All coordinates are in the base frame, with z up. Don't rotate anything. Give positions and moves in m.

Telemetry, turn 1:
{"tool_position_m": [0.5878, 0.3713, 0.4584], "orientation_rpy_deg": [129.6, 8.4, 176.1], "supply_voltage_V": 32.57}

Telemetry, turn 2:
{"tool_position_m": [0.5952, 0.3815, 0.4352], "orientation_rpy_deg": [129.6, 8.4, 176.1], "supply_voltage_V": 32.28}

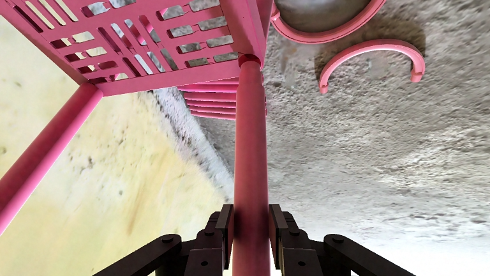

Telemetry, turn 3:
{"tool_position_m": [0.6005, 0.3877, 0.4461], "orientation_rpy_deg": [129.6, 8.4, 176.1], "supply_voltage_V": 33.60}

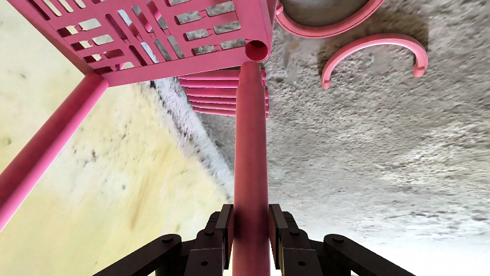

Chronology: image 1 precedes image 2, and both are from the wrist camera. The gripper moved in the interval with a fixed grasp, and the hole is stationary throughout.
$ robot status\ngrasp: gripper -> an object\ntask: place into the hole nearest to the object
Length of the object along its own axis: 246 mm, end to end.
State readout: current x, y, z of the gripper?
[0.6005, 0.3877, 0.4461]
